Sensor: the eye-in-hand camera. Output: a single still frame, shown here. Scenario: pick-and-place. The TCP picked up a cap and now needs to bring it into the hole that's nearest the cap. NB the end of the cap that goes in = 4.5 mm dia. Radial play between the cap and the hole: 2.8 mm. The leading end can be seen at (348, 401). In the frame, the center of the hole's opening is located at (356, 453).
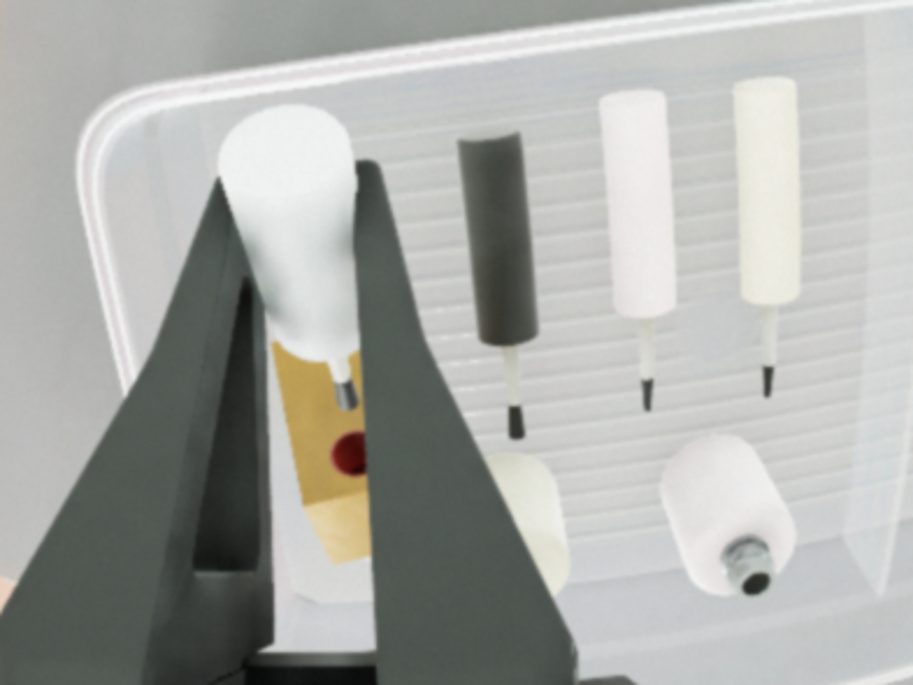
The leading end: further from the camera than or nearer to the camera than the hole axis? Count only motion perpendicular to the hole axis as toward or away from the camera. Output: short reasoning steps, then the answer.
Leading end at (348, 401), hole at (356, 453)
Gap along the axis ≈ 17.5 mm
Pushed straight in, it lands at (361, 441)
Its miss has a component of 10.1 px further from the camera
Scale that way ≈ 4.06 px/mm
Offset = 10.1 / 4.06 = 2.5 mm
=> Further
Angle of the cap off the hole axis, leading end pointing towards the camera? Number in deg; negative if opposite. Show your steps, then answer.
Leading end at (348, 401)
50 mm back along its center line: (307, 246)
If it were straight, that would be at (297, 241)
The difference has a component of 7.7 px nearer to the camera
At about 4.8 px/mm, that's 7.7 / 4.8 = 1.6 mm
Its rear end leans asin(1.6 / 50) = 2° that way, so its leading end points further from the camera
=> -2
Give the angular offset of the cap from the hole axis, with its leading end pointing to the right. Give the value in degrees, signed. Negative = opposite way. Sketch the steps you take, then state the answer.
Leading end at (348, 401)
50 mm back along its center line: (307, 246)
If it were straight, that would be at (297, 241)
The difference has a component of 8.0 px to the right
At about 6.45 px/mm, that's 8.0 / 6.45 = 1.2 mm
Its rear end leans asin(1.2 / 50) = 1° that way, so its leading end points to the left
=> -1
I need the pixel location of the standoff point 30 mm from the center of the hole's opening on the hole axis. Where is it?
(332, 381)
